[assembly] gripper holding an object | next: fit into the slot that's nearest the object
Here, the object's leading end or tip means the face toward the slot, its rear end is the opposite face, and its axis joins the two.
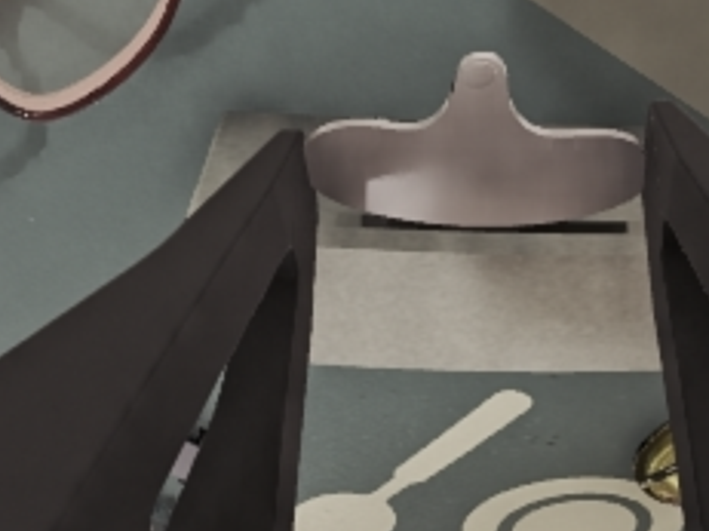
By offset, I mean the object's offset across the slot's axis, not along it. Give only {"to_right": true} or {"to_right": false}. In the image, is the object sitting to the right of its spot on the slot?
{"to_right": false}
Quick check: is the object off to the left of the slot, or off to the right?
It's off to the left.
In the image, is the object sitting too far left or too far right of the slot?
Left
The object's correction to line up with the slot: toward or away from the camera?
Away
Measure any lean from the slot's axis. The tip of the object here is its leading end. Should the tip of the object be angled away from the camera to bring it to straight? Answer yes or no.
no
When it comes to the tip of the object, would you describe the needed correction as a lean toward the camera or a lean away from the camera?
Toward
